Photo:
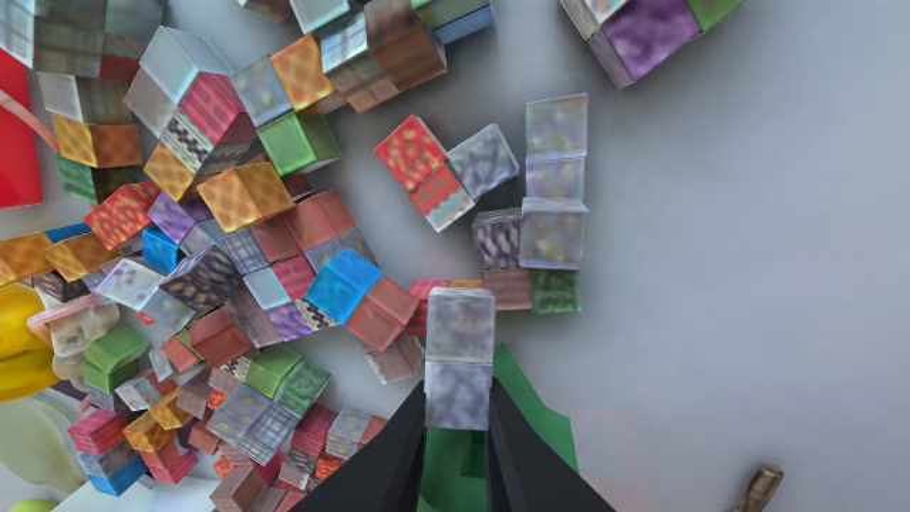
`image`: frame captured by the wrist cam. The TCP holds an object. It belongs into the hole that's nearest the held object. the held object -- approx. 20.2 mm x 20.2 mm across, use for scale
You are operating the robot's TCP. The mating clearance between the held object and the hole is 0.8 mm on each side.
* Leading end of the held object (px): (456, 413)
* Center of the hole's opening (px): (495, 448)
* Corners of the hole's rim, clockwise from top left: (469, 420), (526, 424), (528, 483), (459, 476)
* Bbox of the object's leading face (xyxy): [422, 397, 490, 432]
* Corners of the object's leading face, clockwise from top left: (428, 397), (484, 400), (490, 432), (422, 428)
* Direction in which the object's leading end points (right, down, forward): [-0.04, 1.00, 0.02]
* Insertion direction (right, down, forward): [0.11, 0.93, 0.35]
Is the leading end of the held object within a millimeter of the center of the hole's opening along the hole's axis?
No
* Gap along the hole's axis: 19.3 mm
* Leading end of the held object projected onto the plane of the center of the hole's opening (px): (462, 454)
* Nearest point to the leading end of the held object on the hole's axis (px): (491, 406)
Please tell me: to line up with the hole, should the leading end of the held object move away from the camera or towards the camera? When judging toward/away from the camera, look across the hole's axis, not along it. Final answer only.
Away
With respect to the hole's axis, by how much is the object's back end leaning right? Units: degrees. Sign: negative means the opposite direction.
+9
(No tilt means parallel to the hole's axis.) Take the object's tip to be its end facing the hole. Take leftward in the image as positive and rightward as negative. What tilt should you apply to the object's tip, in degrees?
-9°
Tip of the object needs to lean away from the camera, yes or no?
Yes
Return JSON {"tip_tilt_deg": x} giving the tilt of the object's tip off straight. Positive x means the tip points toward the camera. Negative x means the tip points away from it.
{"tip_tilt_deg": 20}
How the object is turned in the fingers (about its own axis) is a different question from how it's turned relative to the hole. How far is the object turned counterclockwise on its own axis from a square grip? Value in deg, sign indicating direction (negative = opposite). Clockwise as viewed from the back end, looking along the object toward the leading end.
+1
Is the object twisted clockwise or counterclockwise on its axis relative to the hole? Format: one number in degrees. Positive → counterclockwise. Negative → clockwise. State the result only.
+10
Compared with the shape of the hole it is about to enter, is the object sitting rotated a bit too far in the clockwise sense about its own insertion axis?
No
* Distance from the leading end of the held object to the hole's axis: 11.8 mm
